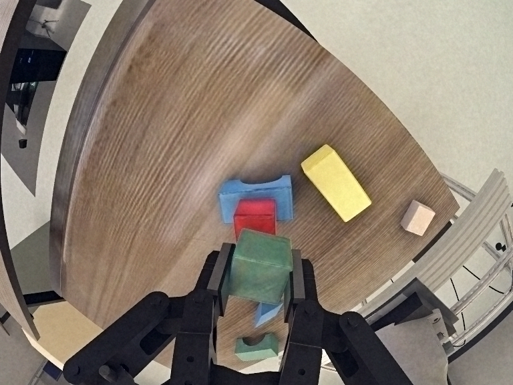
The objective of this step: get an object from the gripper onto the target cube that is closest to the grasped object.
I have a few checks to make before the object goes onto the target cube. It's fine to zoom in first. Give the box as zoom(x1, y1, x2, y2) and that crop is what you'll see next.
zoom(220, 180, 350, 310)
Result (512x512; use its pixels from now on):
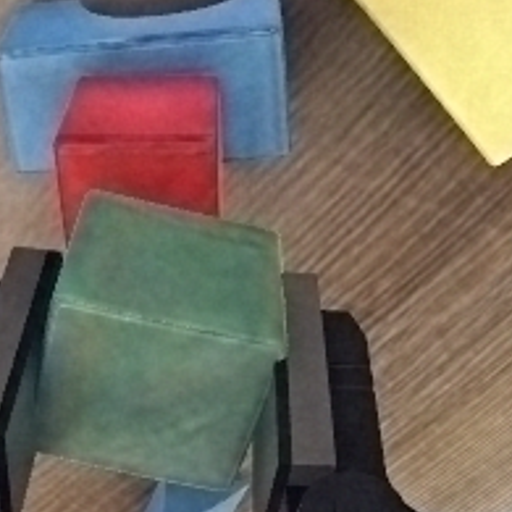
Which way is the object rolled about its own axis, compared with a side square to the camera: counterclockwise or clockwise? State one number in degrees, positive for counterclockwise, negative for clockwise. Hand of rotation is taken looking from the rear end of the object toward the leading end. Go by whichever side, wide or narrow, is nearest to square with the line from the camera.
-7
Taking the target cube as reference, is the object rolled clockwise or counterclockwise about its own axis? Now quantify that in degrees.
clockwise, 15 degrees
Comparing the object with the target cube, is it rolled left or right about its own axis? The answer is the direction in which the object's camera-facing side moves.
right
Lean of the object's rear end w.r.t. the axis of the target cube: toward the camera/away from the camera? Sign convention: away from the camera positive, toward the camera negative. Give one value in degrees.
-1
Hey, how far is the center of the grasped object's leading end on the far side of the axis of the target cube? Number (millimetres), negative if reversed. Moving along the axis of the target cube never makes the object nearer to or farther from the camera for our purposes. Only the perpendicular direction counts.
-2.2
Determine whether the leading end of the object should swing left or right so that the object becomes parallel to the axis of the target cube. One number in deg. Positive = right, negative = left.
-1
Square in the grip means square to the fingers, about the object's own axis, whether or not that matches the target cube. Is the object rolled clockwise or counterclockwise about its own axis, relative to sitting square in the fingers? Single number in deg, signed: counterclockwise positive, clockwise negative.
-9
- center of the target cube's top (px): (138, 212)
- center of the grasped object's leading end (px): (164, 283)
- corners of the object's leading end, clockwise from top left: (87, 183), (285, 229), (233, 370), (55, 330)
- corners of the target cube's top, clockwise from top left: (51, 143), (219, 143), (220, 275), (65, 273)
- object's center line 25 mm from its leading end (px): (151, 389)
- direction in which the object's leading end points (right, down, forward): [0.09, -0.35, 0.93]
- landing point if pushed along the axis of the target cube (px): (172, 206)
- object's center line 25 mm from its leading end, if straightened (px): (153, 393)
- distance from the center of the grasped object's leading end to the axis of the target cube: 6.3 mm
